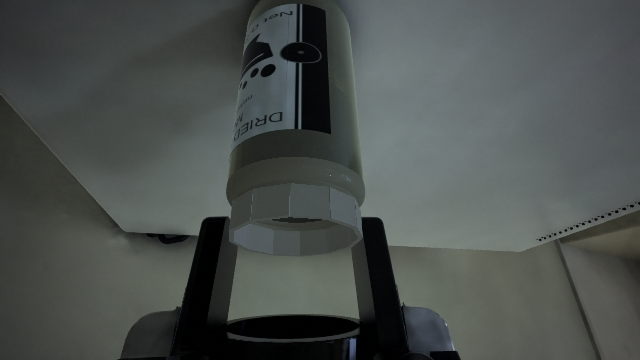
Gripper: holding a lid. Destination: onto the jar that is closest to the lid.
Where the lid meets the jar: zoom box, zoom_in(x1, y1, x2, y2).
zoom_in(120, 100, 380, 360)
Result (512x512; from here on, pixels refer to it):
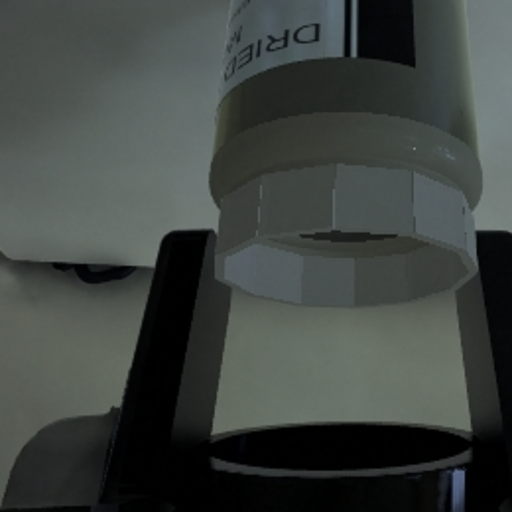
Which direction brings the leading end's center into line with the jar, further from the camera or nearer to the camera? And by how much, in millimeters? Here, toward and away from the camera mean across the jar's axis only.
Nearer, 8.6 mm
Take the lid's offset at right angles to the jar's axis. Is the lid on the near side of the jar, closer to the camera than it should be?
No
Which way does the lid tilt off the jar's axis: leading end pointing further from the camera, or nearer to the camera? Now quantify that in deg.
Nearer, 12°
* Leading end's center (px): (341, 442)
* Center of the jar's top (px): (346, 275)
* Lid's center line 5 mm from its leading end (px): (340, 481)
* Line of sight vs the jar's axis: 73°
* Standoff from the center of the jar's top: 22.0 mm
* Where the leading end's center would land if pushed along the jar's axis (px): (343, 291)
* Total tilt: 12°
